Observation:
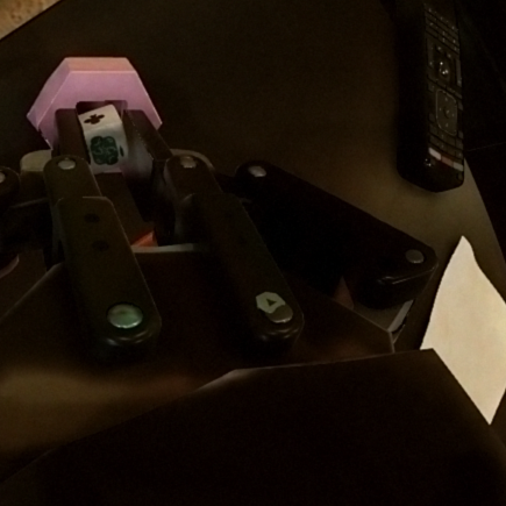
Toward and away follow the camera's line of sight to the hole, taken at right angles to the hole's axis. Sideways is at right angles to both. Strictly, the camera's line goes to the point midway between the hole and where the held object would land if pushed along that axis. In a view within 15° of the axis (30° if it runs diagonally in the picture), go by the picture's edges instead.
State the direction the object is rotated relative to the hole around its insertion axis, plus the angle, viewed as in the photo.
counterclockwise, 17.9°
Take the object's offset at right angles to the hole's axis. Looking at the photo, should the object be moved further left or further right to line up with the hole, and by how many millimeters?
Further right, 2.0 mm
